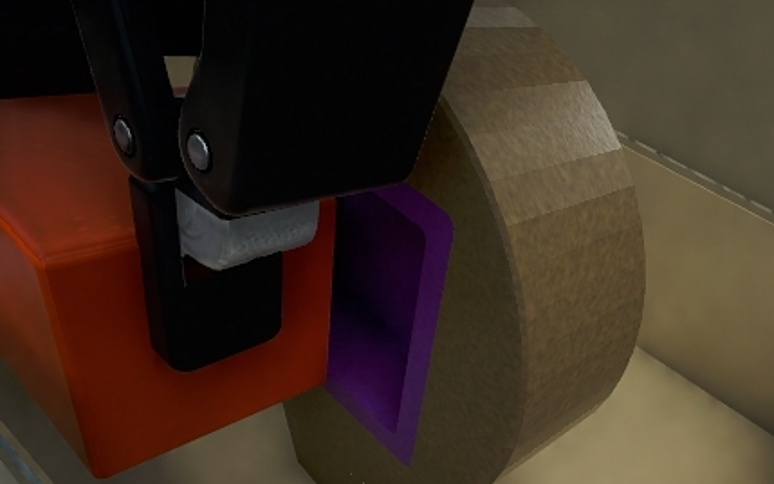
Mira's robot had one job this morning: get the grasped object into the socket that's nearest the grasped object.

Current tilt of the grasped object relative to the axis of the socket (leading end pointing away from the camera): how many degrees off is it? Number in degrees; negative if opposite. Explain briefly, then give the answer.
If it were straight, the grasped object would be seen about 64° from end-on
It's seen about 65° from end-on
Its back end leans 65 - 64 = 1° further from the camera, so its leading end points nearer to the camera
Final answer: -1

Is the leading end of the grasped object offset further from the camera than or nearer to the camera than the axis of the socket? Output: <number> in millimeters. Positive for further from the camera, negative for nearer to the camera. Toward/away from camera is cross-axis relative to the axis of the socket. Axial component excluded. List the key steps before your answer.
Leading end at [266, 240], socket at [329, 279]
Gap along the axis ≈ 1.3 mm
Pushed straight in, it lands at [271, 239]
Its miss has a component of 39.3 px further from the camera
Scale that way ≈ 2.13 px/mm
Offset = 39.3 / 2.13 = 18.5 mm
Final answer: 18.5

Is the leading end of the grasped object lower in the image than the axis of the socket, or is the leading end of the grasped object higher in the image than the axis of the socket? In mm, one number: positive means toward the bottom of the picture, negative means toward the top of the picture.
-11.9

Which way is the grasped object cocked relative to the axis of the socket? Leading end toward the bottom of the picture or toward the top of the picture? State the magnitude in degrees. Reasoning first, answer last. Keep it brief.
Leading end at [266, 240]
50 mm back along its center line: [8, 308]
If it were straight, that would be at [7, 306]
The difference has a component of 2.1 px toward the bottom of the picture
At about 5.88 px/mm, that's 2.1 / 5.88 = 0.4 mm
Its back end leans asin(0.4 / 50) = 0° that way
Final answer: 0°
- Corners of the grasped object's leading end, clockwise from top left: [197, 82], [340, 196], [329, 384], [214, 273]
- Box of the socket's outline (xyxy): [254, 103, 427, 437]
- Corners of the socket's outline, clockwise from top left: [254, 103], [427, 232], [396, 437], [261, 311]
